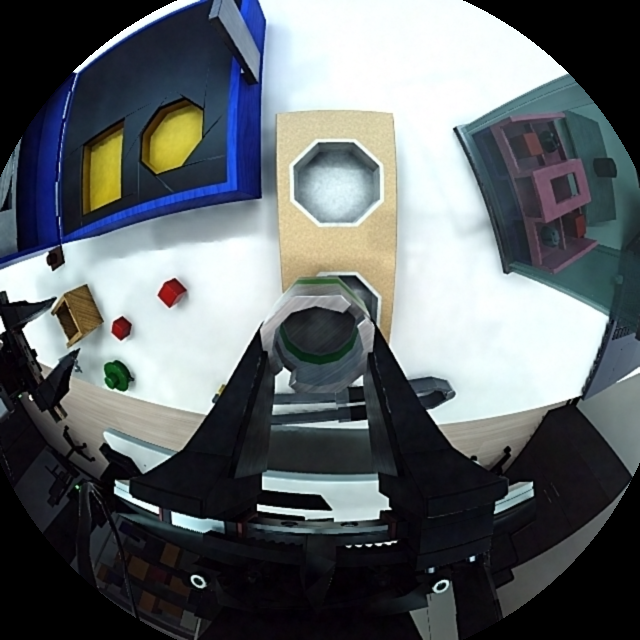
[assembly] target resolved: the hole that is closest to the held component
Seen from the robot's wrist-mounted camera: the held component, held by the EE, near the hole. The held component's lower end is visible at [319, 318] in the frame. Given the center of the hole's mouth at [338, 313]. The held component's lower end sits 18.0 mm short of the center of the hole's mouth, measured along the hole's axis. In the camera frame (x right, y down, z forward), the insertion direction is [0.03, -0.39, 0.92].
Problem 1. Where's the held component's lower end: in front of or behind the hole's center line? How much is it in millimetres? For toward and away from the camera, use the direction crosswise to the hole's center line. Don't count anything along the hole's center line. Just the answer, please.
In front, 5 mm

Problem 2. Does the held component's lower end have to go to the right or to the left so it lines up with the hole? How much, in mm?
Right, 10 mm

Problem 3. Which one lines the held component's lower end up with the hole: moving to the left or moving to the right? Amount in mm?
Right, 10 mm

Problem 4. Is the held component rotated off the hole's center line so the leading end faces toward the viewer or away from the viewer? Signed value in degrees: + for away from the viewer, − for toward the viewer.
-0.1

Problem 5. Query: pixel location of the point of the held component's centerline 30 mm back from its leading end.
[317, 350]

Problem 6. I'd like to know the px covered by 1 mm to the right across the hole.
1.8

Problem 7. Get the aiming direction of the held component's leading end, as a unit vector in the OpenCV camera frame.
[0.02, -0.39, 0.92]

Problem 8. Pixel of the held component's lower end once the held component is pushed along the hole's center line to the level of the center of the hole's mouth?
[320, 306]
